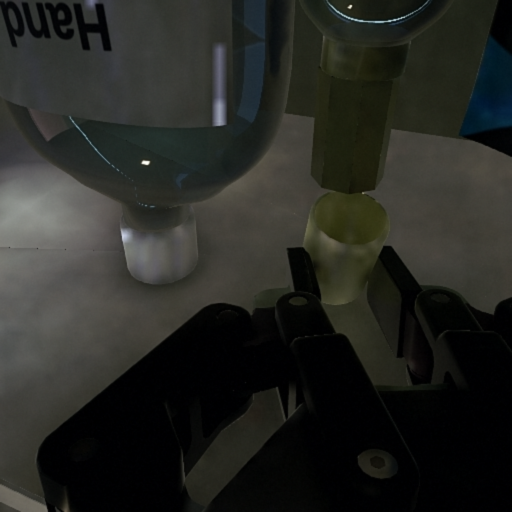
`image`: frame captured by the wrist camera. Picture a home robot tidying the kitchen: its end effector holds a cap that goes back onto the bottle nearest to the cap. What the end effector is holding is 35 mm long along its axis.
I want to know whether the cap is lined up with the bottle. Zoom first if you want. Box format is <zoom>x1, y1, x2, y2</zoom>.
<zoom>240, 140, 480, 380</zoom>
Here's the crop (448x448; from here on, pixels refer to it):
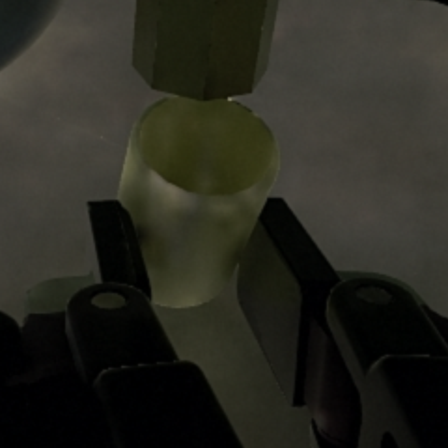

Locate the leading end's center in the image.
[206, 142]

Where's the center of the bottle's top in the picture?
[198, 67]

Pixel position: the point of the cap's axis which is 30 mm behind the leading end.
[177, 244]

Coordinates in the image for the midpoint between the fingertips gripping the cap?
[179, 247]

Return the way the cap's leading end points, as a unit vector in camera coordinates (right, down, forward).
[0.03, -0.59, -0.81]

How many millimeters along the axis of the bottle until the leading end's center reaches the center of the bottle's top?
13.6 mm

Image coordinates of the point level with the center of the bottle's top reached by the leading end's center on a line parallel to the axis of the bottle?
[216, 69]

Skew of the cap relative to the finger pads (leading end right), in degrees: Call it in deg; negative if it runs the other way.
1.6

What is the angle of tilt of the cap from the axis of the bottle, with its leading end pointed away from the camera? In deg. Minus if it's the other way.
-15.9

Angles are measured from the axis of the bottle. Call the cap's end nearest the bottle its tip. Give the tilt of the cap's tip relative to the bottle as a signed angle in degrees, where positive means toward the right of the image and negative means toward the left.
+5.1°

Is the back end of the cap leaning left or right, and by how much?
Left, 5.1°

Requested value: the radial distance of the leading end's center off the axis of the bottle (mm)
2.7 mm
